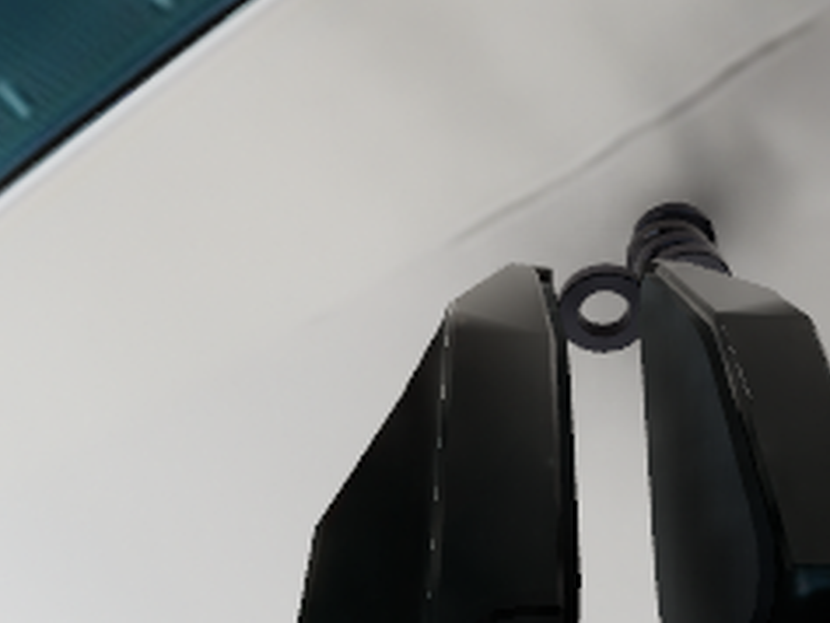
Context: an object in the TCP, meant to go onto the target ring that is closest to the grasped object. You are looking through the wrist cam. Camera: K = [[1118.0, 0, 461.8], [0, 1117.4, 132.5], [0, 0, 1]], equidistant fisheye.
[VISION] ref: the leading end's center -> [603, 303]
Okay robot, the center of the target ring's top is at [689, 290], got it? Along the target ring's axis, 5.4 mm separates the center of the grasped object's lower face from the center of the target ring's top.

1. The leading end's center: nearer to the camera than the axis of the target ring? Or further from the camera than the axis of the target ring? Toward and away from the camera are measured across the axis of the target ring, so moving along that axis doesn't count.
Nearer

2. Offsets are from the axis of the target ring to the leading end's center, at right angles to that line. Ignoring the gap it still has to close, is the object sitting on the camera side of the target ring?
Yes
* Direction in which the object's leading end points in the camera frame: [0.04, -0.40, 0.92]
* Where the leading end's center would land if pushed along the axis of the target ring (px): [599, 274]
